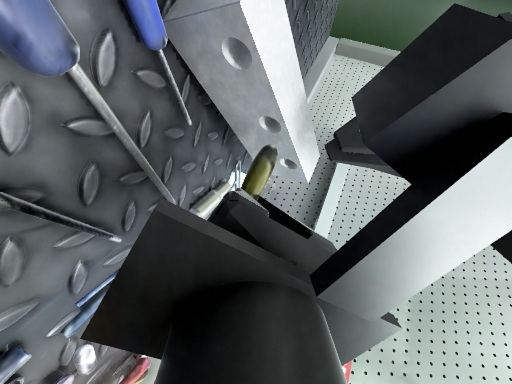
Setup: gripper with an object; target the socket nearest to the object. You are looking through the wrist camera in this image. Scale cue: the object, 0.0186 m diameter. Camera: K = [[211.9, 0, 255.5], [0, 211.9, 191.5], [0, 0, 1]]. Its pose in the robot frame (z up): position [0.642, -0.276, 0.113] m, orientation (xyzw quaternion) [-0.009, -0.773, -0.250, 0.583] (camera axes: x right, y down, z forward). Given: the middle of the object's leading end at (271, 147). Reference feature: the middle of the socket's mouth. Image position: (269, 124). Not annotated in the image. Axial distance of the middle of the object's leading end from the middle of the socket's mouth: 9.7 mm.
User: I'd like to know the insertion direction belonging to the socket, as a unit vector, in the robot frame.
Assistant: [-0.63, -0.77, 0.00]

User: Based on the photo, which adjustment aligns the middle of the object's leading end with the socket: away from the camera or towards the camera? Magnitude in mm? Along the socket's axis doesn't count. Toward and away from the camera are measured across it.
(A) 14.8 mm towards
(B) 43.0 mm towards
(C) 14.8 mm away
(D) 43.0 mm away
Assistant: A

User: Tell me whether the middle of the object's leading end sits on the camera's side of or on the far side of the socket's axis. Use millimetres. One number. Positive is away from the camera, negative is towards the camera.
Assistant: +14.8

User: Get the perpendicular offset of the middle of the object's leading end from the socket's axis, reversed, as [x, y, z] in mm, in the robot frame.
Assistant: [13.0, -10.6, -5.7]

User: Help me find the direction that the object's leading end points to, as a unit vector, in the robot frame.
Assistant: [-0.66, -0.75, -0.01]

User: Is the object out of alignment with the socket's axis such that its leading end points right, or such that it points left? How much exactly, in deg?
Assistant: 0°

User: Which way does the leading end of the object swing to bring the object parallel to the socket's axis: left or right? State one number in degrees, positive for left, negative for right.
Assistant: 0

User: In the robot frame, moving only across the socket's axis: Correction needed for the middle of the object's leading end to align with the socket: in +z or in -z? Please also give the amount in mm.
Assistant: -z, 5.7 mm
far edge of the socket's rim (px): (267, 130)
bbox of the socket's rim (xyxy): [258, 116, 281, 132]
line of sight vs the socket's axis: 58°
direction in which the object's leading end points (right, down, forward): [0.41, -0.87, 0.29]
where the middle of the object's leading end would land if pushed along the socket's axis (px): (276, 138)
